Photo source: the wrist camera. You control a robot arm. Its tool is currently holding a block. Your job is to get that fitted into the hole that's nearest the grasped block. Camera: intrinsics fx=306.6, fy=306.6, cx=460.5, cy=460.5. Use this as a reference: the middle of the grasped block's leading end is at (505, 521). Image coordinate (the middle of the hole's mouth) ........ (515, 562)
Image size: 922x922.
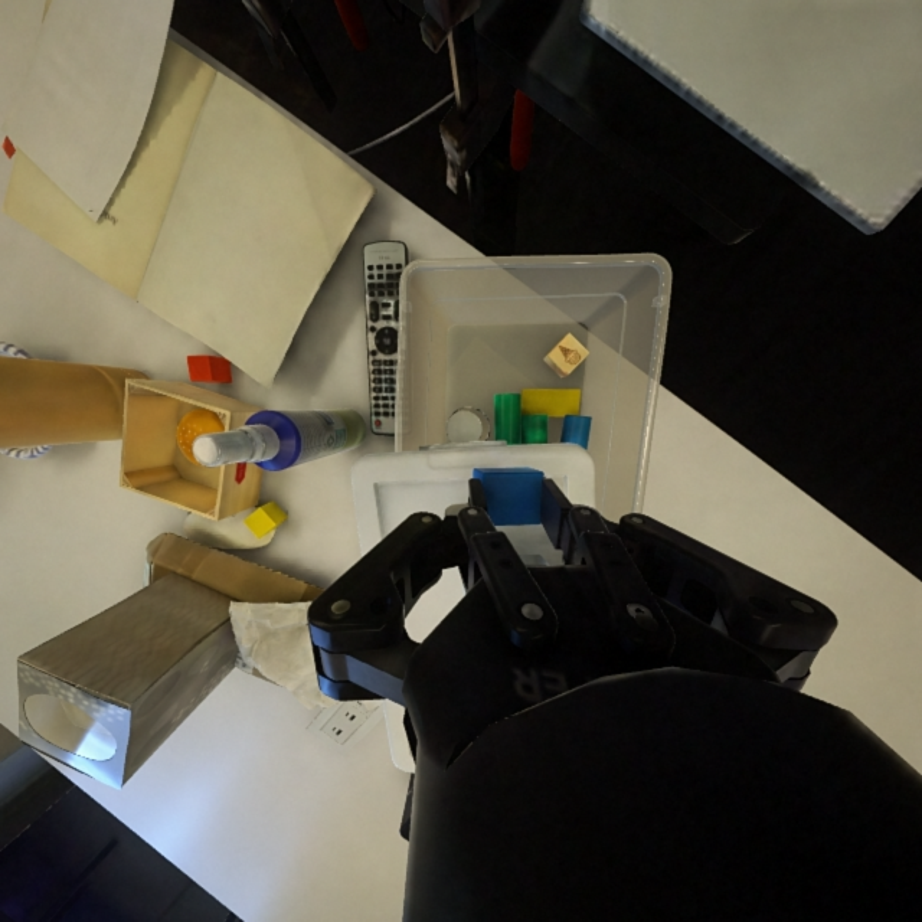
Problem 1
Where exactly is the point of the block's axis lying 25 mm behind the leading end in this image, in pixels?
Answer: (507, 478)

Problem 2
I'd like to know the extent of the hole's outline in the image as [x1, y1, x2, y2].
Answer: [480, 554, 553, 571]

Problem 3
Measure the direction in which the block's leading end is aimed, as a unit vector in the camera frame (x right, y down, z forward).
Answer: [-0.02, 0.99, 0.14]

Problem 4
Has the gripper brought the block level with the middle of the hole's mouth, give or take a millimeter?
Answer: No

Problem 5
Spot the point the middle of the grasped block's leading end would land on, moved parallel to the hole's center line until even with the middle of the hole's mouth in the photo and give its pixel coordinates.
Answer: (504, 556)

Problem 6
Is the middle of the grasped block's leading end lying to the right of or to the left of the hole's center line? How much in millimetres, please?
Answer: Left, 6.7 mm

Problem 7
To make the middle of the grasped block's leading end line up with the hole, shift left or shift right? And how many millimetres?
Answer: Right, 6.7 mm

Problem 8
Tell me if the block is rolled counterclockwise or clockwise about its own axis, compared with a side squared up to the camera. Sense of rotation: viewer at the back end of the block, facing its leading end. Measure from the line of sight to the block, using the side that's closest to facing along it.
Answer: Counterclockwise

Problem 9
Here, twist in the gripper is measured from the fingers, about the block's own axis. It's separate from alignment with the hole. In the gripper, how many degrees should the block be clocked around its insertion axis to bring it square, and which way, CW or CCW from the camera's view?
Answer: 7° CW

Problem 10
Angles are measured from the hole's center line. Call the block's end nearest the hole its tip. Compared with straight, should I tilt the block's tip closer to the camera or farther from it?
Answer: Farther from the camera.

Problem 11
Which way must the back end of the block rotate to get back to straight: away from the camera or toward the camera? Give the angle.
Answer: Toward the camera, 2°

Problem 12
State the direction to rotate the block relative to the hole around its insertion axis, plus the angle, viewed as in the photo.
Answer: clockwise, 6°

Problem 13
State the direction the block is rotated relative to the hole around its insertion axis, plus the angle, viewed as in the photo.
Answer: counterclockwise, 6°
